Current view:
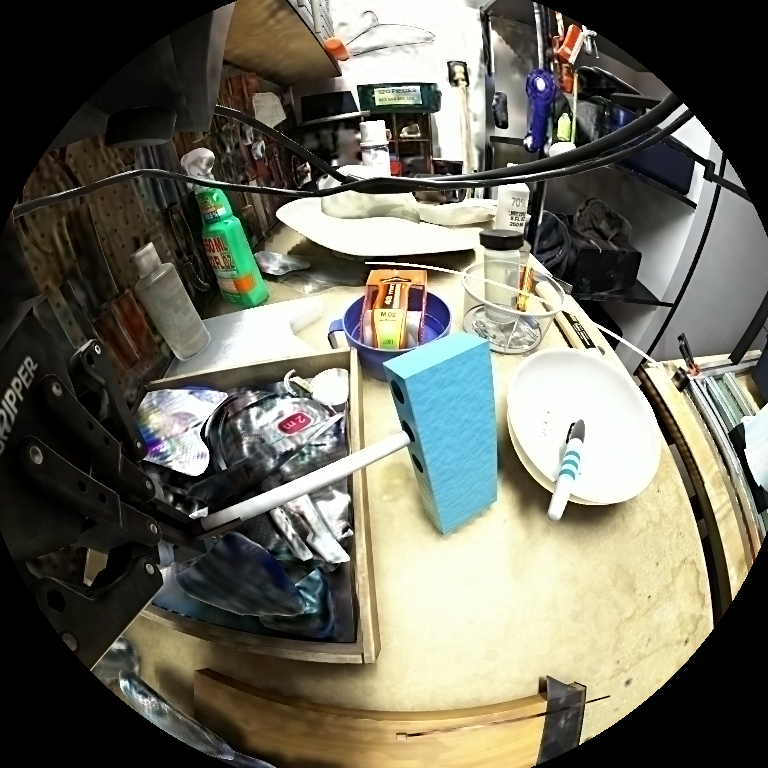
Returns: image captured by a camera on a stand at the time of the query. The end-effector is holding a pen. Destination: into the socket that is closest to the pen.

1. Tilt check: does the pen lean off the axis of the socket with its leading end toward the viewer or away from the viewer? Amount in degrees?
6.8° away
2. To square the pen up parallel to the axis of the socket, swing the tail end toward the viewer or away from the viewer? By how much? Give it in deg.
6.8° away
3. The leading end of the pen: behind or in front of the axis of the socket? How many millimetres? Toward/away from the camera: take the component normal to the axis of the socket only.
3 mm behind
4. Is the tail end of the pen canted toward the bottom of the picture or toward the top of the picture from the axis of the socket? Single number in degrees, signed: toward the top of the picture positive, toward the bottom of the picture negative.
0.3
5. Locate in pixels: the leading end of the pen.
(406,437)
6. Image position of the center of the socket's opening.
(408,431)
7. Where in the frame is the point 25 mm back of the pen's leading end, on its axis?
(363,458)
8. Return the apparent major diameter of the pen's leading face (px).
16
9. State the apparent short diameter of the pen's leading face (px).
6
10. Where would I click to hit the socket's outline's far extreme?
(405,432)
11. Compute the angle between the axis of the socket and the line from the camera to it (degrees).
75.6
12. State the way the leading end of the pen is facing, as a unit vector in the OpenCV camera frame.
[0.86, -0.36, 0.35]
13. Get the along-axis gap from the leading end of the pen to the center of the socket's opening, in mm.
2
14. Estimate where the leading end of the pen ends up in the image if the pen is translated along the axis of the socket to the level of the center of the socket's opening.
(409,435)
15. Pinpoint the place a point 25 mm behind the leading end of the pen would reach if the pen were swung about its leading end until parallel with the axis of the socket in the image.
(362,458)
